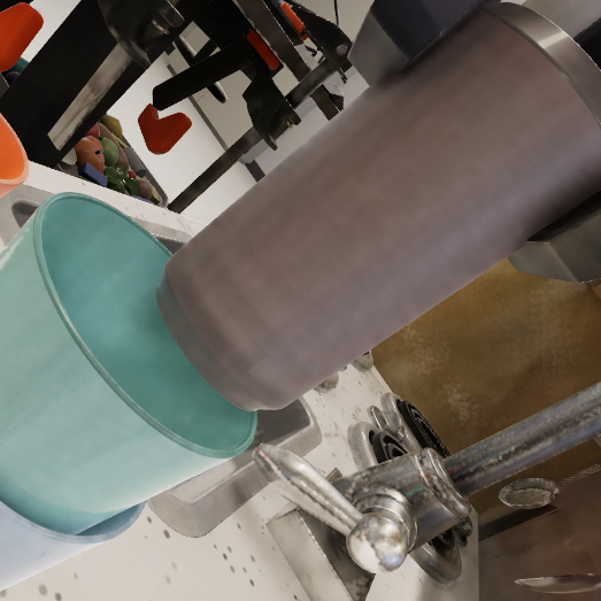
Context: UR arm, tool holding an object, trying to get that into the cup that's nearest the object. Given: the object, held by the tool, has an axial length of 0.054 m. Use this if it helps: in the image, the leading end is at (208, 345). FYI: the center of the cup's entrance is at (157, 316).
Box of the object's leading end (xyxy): [152, 280, 260, 415]
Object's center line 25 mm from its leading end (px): (348, 238)
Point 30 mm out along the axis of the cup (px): (322, 187)
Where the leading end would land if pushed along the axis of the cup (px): (190, 357)
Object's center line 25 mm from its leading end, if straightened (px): (351, 243)
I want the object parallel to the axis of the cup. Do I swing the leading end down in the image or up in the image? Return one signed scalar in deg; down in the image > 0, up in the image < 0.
-1
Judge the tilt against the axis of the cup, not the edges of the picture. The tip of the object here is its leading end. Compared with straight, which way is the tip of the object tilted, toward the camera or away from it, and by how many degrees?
Toward the camera, 4°
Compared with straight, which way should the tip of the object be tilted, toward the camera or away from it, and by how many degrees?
Away from the camera, 4°
